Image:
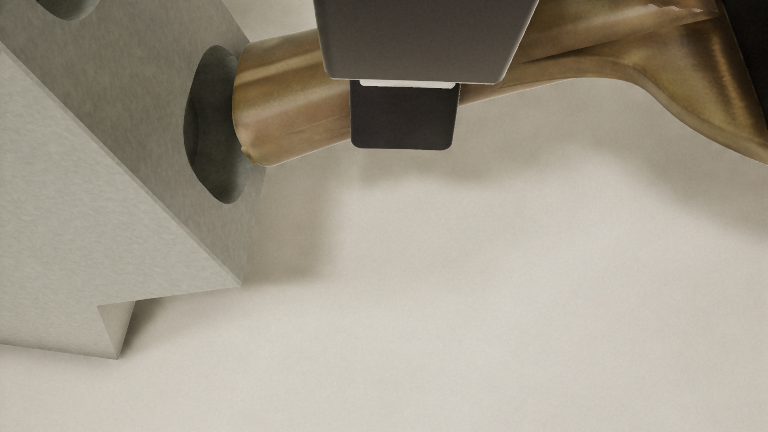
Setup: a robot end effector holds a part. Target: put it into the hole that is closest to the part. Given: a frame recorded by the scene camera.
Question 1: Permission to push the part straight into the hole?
No. Tilt the part's back end 2.7° down in the image and 2.8° closer to the camera, pivoting on its leading end. Shift the part 3 mm down in the image and 10 mm closer to the camera. Then push it straight in.
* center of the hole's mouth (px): (224, 122)
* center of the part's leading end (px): (253, 105)
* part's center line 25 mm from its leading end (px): (350, 78)
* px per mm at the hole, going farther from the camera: 2.2
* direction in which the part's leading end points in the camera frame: [-0.93, 0.20, 0.30]
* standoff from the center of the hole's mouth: 3 mm
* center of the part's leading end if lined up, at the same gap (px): (236, 120)
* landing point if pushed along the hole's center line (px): (241, 107)
